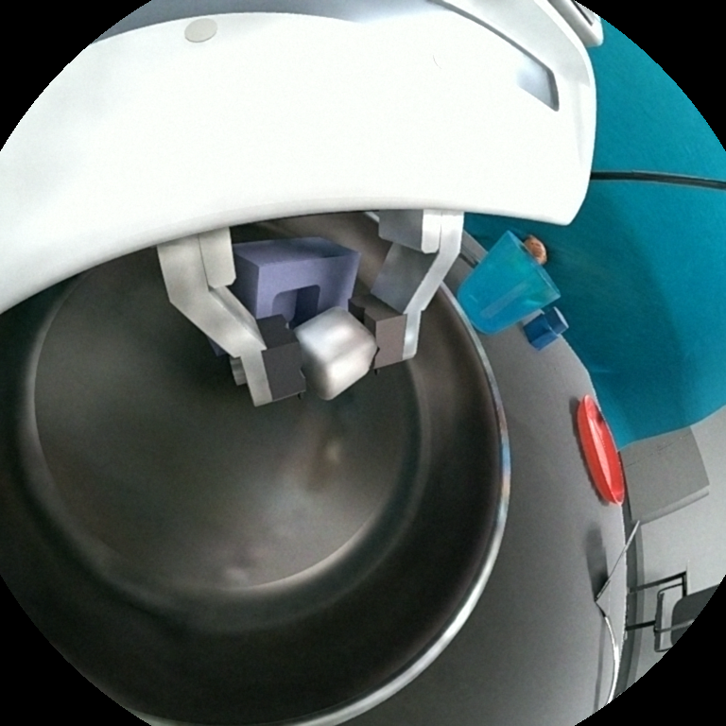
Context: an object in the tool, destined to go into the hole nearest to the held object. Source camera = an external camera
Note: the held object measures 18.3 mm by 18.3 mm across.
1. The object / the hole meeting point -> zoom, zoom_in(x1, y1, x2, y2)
zoom_in(210, 260, 360, 410)
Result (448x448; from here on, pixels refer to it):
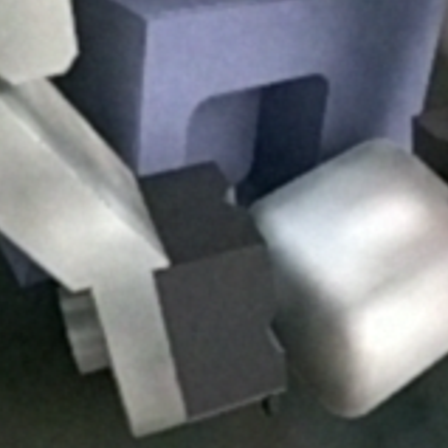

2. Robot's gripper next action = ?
Tilt the object's tail end 10.5° toward the top of the picture and 7.5° to the near side, pivoting on its leading end. Twist it 16.9° clockwise, as seen from its tail end. Shift the object 1.5 mm toward the top of the picture. Then push it straight in.

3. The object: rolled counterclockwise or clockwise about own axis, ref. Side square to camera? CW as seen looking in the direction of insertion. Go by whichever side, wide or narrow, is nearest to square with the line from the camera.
clockwise
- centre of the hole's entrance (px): (255, 166)
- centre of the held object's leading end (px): (305, 217)
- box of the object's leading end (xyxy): [231, 122, 381, 307]
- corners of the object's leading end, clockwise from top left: (231, 204), (381, 122), (363, 227), (235, 307)
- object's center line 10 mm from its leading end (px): (370, 283)
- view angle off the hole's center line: 49.3°
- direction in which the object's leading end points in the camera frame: [-0.68, -0.67, 0.29]
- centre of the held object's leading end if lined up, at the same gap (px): (312, 203)
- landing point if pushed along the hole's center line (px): (248, 179)
